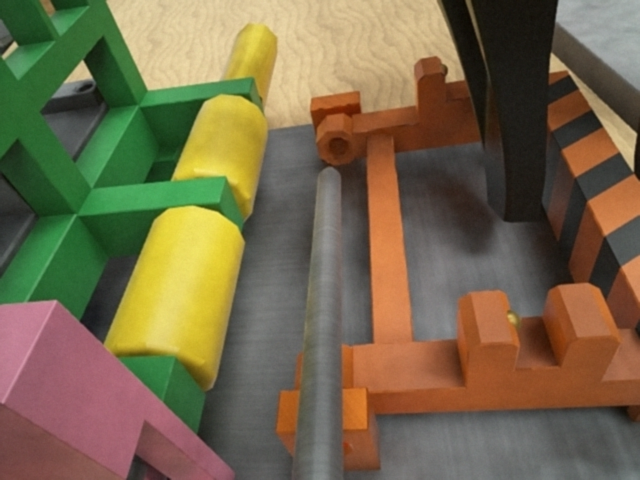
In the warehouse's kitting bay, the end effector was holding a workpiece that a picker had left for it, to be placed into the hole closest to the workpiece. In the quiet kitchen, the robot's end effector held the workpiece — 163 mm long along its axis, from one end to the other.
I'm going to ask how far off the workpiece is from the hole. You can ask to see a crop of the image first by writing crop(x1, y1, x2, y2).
crop(240, 60, 450, 270)
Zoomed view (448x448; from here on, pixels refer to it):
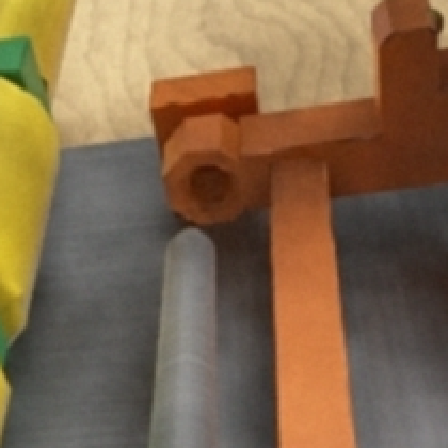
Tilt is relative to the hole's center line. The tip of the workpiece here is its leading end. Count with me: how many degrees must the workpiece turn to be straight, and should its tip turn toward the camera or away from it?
14.5 degrees, toward the camera.
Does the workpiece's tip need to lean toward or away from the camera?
It needs to lean toward the camera.
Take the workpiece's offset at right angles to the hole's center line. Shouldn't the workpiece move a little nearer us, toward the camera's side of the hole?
No
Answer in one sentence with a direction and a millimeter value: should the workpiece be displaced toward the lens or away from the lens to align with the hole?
It should be displaced 6.9 mm away from the lens.
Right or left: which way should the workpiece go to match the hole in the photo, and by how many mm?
Right, 2.1 mm
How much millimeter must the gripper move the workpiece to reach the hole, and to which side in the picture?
2.1 mm to the right
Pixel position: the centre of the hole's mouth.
(209, 188)
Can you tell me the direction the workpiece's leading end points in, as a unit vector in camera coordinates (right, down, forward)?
[0.03, -0.54, 0.84]
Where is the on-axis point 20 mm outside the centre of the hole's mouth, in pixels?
(206, 279)
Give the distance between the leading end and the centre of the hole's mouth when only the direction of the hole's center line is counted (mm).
19.6 mm
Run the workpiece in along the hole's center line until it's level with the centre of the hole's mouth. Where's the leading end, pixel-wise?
(195, 147)
